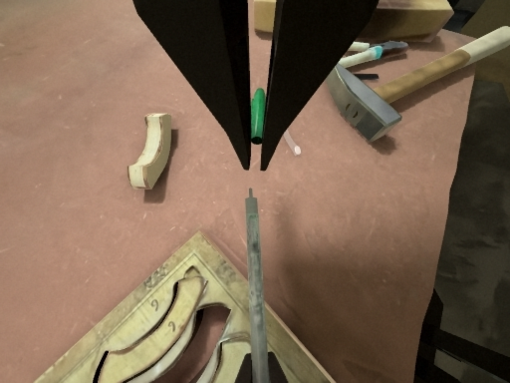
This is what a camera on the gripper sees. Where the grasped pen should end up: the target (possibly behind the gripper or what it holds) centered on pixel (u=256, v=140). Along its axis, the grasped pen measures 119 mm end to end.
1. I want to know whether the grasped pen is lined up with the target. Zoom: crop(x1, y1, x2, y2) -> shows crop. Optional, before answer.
crop(200, 90, 340, 230)
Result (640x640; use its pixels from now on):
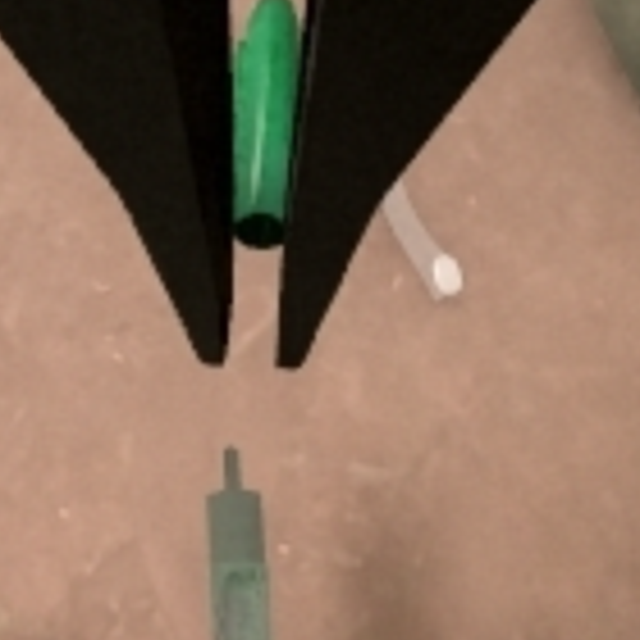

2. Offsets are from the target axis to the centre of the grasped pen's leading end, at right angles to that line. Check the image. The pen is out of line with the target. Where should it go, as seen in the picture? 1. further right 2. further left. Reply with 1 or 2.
1

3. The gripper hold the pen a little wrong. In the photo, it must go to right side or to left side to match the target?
Right side

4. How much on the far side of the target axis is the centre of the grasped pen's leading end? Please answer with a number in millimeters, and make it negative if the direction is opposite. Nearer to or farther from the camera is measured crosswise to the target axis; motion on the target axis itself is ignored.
2

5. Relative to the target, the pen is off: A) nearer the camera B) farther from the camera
B
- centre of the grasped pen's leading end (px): (230, 446)
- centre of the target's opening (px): (260, 231)
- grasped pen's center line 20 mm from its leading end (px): (239, 595)
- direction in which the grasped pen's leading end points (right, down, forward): [-0.06, -0.94, 0.34]
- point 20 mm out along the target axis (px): (252, 351)
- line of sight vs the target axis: 53°
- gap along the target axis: 34 mm
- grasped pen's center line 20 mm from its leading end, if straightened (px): (220, 594)
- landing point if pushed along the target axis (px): (246, 237)
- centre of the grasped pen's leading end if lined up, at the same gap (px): (246, 443)
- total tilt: 7°
